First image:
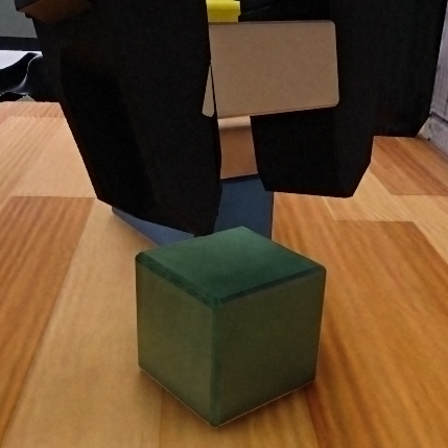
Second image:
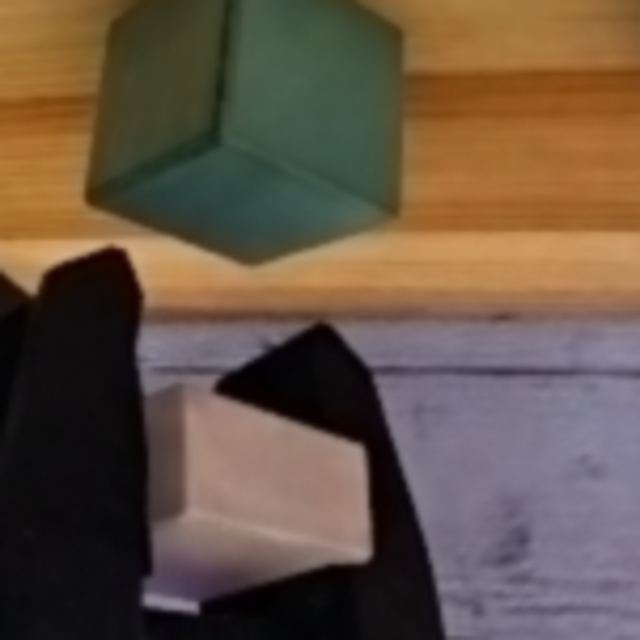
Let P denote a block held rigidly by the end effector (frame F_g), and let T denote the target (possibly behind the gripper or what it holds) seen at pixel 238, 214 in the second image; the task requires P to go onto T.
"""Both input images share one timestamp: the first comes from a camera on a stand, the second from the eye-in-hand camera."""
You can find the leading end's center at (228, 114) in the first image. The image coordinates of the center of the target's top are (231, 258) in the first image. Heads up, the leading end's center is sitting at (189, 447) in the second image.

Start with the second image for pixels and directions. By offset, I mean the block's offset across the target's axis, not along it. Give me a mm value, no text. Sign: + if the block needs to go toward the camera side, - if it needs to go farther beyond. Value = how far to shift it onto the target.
-0.7
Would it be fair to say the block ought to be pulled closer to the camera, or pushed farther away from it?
pushed
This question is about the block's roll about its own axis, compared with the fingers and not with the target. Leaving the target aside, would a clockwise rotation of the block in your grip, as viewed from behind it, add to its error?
Yes
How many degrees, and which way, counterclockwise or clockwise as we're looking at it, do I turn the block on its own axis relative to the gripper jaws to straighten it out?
8 degrees counterclockwise
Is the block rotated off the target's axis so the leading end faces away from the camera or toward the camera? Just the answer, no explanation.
Away
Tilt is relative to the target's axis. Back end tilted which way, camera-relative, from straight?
Toward the camera.
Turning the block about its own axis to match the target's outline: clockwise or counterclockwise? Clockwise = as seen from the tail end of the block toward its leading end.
Counterclockwise
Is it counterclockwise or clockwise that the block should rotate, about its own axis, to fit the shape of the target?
Counterclockwise
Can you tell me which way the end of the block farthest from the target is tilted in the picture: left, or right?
Right
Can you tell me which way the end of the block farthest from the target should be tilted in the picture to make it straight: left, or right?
Left
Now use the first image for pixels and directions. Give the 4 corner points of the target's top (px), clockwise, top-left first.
(132, 251), (242, 223), (330, 265), (216, 304)
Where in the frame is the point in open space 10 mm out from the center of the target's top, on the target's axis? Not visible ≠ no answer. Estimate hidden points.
(232, 213)
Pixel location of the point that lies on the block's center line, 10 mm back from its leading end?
(223, 57)
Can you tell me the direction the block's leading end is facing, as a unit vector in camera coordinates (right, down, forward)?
[0.07, 0.95, 0.31]
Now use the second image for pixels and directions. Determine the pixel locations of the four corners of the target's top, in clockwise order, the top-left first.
(76, 205), (220, 137), (405, 224), (251, 272)
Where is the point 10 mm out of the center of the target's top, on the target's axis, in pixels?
(231, 288)
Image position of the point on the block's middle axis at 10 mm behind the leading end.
(191, 528)
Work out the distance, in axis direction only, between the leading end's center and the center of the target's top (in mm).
30.5 mm
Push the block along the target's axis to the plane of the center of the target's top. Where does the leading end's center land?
(215, 209)
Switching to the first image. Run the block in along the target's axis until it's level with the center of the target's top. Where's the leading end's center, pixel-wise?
(224, 263)
